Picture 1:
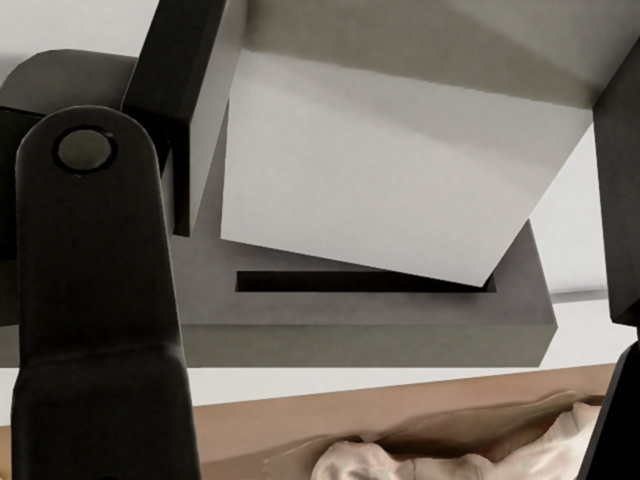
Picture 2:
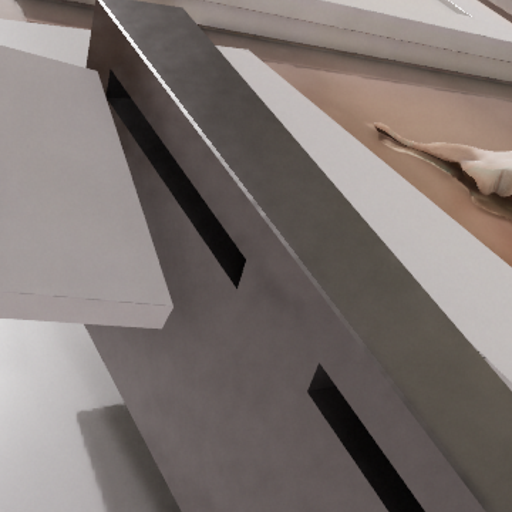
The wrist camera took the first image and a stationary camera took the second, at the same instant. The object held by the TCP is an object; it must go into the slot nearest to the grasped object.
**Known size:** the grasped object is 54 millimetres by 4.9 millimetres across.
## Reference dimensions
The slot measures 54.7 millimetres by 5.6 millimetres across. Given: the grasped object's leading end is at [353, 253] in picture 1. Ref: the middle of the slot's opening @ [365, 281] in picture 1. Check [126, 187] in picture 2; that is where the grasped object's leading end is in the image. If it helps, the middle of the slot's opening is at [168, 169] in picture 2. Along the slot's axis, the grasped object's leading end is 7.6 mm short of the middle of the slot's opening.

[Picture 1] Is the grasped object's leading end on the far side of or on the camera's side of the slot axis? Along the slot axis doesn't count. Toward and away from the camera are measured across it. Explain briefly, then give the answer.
Picture 1: leading end at [353, 253], slot at [365, 281]
Picture 2: leading end at [126, 187], slot at [168, 169]
Let g be the gap along the axis, d the offset away from picture 1's camera, and s the offset to the right in picture 1
s ≈ -3.2 mm
In picture 1 it looks 5.4 mm out along the axis: 0.61 g + 0.79 d + 0.01 s = 5.4
In picture 2 it looks 6.3 mm out along the axis: 0.91 g + 0.27 d + 0.31 s = 6.3
Solving: g = 7.7 mm, d = 0.9 mm
Answer: far side
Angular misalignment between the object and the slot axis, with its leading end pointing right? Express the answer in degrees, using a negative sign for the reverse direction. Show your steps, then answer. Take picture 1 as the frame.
Leading end at [353, 253]
50 mm back along its center line: [414, 80]
If it were straight, that would be at [373, 46]
The difference has a component of 43.5 px right
At about 6.63 px/mm, that's 43.5 / 6.63 = 6.6 mm
Its tail end leans asin(6.6 / 50) = 8° that way, so its leading end points left
Answer: -8
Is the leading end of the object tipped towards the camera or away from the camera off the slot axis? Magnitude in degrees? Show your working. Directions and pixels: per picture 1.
If it were straight, the object would be seen about 40° from end-on
It's seen about 33° from end-on
Its tail end leans 40 - 33 = 7° towards the camera, so its leading end points away from the camera
Answer: 7° away
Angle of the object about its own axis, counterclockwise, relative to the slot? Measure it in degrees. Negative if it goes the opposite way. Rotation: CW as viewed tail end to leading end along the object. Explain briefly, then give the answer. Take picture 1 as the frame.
Across its leading end, its midline runs from [223, 229] to [481, 277]
Matched to the slot, that would run from [220, 243] to [480, 262]
So it's rolled about 8° clockwise
Answer: -8
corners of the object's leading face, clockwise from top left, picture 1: [225, 219], [481, 267], [481, 287], [220, 238]
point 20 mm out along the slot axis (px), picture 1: [373, 218]
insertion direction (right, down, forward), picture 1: [-0.03, 0.65, 0.76]
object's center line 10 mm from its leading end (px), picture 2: [58, 175]
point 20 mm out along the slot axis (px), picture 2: [35, 167]
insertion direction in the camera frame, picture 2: [0.73, -0.13, 0.67]
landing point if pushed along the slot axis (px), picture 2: [173, 187]
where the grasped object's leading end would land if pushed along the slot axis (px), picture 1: [351, 276]
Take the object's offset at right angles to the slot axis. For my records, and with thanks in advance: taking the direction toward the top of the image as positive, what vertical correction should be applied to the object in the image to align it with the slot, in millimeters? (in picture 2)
+2.9 mm
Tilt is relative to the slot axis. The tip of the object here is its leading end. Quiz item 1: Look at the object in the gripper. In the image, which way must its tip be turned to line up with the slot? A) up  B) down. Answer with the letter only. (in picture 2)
A
